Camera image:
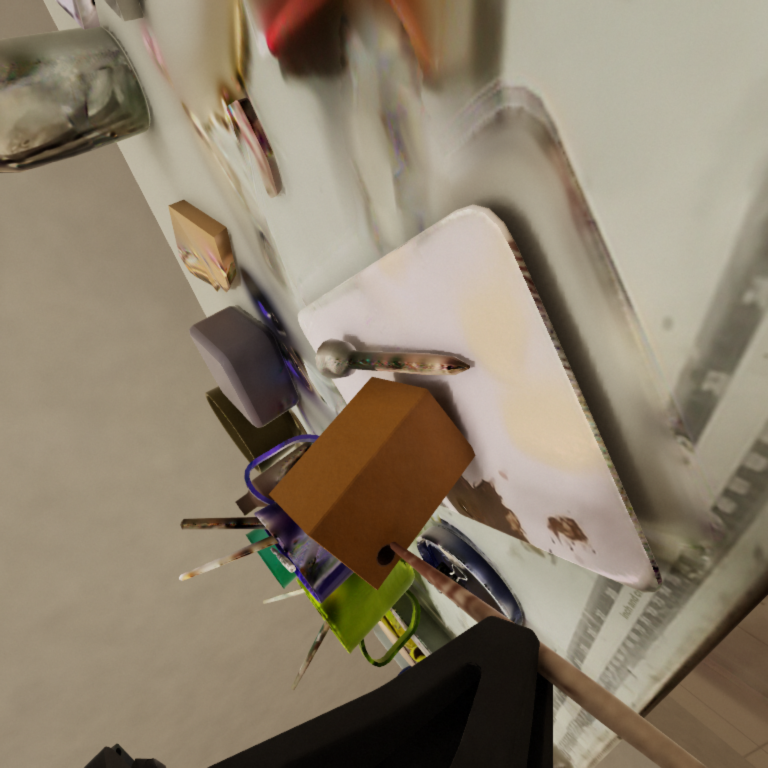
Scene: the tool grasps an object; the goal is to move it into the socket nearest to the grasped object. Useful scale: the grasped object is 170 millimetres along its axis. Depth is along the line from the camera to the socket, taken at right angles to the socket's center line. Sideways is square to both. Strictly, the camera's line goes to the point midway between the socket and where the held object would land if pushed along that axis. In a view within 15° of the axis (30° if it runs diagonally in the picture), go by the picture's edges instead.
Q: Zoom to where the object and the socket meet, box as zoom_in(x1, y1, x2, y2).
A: zoom_in(360, 490, 460, 590)
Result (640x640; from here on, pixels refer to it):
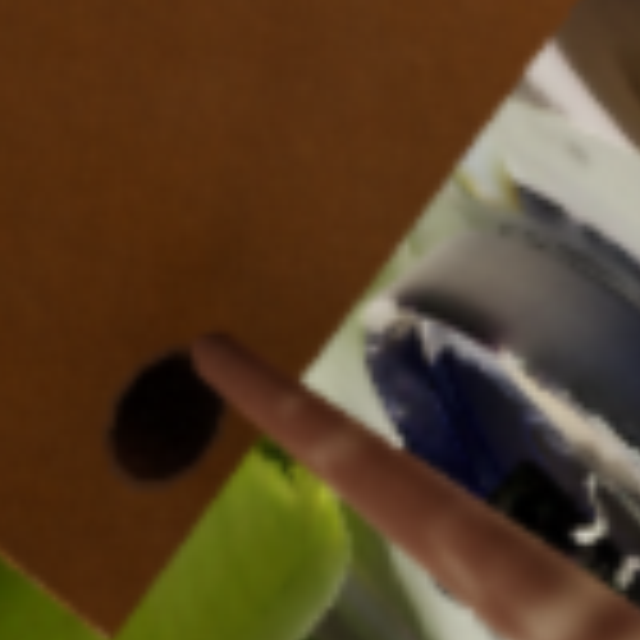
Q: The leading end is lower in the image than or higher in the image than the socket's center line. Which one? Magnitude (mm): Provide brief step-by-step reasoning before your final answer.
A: Leading end at [203, 346], socket at [168, 418]
Gap along the axis ≈ 1.5 mm
Pushed straight in, it lands at [189, 335]
Its miss has a component of 77.9 px toward the top of the picture
Scale that way ≈ 16.33 px/mm
Offset = 77.9 / 16.33 = 4.8 mm
=> 4.8 mm higher
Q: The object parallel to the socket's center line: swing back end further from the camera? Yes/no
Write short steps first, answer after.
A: Leading end at [203, 346]
30 mm back along its center line: [441, 528]
If it were straight, that would be at [507, 583]
The difference has a component of 76.5 px nearer to the camera
At about 12.76 px/mm, that's 76.5 / 12.76 = 6.0 mm
Its back end leans asin(6.0 / 30) = 12° that way, so its leading end points further from the camera
=> Yes
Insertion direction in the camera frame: [-0.54, -0.13, 0.83]
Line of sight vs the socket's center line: 43°
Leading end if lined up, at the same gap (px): [180, 428]
